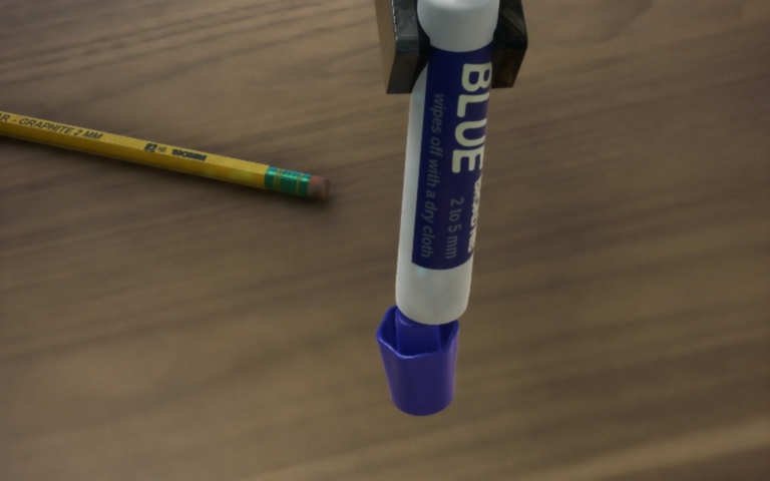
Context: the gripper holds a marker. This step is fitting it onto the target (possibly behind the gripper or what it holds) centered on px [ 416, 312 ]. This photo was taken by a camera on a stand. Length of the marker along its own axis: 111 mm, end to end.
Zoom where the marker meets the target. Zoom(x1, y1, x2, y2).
zoom(370, 190, 580, 400)
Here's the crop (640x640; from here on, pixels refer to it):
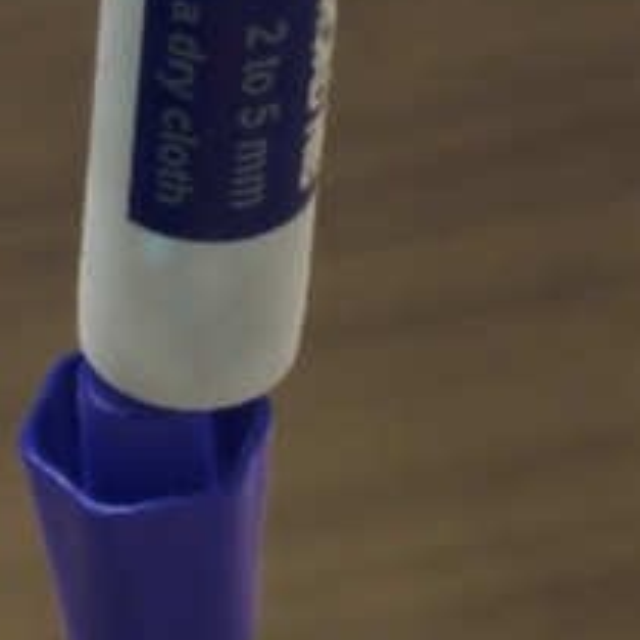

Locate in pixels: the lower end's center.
(188, 336)

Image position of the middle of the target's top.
(140, 372)

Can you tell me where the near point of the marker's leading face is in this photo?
(194, 412)

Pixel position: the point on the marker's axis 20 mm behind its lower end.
(205, 141)

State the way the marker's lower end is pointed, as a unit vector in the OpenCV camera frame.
[-0.05, 0.75, 0.66]

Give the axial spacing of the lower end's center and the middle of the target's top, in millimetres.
2.2

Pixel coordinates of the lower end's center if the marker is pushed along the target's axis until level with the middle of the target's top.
(189, 355)

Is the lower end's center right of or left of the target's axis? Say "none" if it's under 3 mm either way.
Right

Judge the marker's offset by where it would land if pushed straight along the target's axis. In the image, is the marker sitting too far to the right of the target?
Yes

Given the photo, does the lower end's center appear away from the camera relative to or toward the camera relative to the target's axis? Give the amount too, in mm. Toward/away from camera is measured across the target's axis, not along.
1.3 mm away

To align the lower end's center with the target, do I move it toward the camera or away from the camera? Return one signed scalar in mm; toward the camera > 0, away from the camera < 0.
1.3

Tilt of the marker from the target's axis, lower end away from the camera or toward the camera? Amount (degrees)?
4° toward

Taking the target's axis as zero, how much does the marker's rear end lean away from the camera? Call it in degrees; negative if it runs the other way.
4

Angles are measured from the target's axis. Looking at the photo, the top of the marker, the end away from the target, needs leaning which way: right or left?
left

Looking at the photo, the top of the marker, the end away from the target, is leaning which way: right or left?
right
